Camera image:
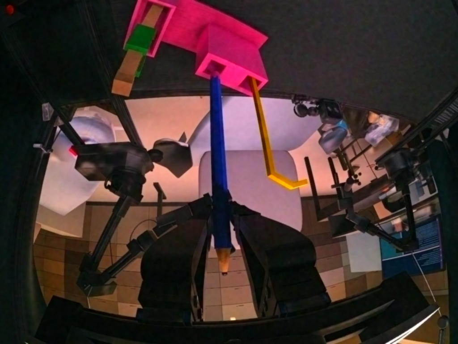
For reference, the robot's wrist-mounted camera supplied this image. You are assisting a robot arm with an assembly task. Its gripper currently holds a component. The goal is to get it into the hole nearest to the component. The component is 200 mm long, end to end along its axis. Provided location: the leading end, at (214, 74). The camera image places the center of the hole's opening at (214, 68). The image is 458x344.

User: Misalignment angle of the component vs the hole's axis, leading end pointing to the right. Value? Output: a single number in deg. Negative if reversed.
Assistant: 0

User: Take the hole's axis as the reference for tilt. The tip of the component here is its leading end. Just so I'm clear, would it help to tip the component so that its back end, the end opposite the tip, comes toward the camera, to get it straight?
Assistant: No
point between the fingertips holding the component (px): (220, 208)
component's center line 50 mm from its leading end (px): (215, 102)
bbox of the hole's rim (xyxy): [202, 59, 226, 77]
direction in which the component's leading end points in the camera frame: [-0.07, -0.88, 0.48]
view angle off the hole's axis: 36 degrees
